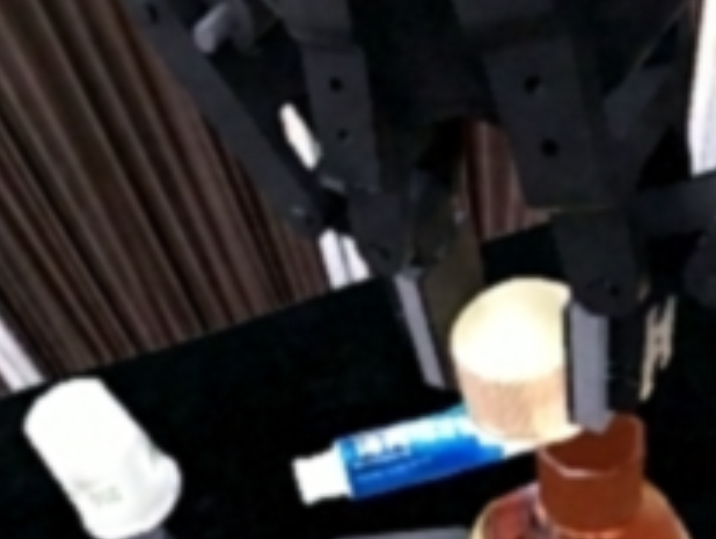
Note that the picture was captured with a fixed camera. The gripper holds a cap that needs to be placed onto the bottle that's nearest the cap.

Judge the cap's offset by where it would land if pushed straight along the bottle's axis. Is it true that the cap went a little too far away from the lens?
Yes
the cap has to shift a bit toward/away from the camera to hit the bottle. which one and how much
toward, 10.5 mm
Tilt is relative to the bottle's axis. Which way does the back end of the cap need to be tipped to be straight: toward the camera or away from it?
The back end needs to be tipped away from the camera.
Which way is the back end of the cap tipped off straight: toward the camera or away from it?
The back end is tipped toward the camera.
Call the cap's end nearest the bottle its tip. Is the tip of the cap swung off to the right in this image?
Yes.
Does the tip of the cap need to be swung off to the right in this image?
No.
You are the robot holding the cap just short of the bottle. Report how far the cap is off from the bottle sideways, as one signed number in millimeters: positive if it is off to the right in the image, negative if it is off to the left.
-12.5 mm
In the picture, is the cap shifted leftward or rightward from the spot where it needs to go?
It's shifted leftward.
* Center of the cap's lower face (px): [532, 396]
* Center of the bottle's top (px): [589, 437]
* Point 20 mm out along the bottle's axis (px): [590, 375]
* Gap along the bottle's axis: 3.8 mm
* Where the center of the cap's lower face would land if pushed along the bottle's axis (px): [532, 407]
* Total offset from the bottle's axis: 16.3 mm
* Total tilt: 8°
